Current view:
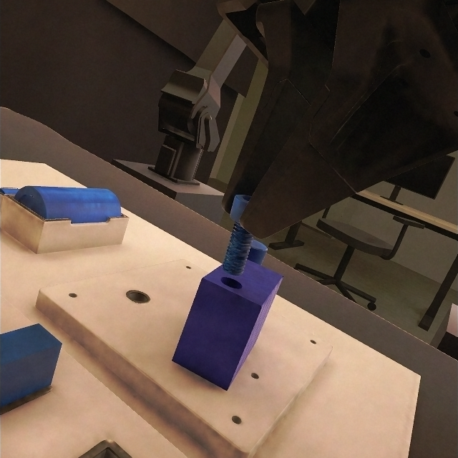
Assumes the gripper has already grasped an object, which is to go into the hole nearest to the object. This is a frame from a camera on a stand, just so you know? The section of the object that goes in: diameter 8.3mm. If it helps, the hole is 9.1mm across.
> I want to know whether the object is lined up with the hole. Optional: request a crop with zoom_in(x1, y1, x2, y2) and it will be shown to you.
zoom_in(190, 220, 300, 330)
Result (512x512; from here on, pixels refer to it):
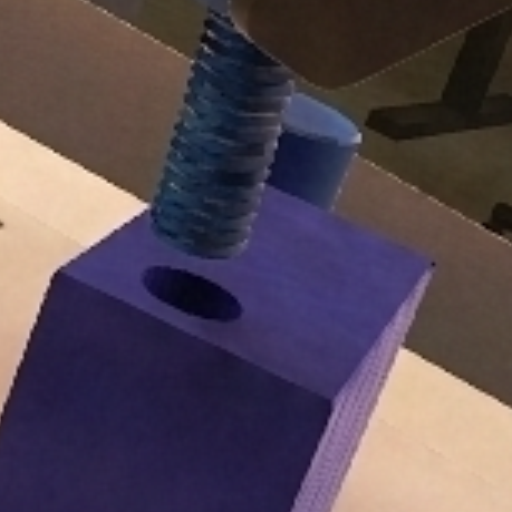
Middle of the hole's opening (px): (191, 293)
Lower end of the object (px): (196, 235)
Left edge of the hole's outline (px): (139, 273)
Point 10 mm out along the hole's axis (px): (232, 186)
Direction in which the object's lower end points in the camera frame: [-0.25, 0.92, 0.31]
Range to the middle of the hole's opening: 15.4 cm
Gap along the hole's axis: 6.1 mm
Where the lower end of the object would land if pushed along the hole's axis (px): (171, 301)
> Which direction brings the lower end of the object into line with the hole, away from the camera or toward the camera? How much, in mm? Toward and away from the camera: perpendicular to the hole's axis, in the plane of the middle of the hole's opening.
Away, 3.2 mm
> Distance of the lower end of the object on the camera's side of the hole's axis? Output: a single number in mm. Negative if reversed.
3.2
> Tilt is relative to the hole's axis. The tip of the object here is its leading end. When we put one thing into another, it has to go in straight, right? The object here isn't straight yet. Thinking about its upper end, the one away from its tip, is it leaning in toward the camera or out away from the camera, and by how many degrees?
In toward the camera, 4 degrees.
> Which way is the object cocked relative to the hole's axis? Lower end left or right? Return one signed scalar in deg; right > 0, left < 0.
5
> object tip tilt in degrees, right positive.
5
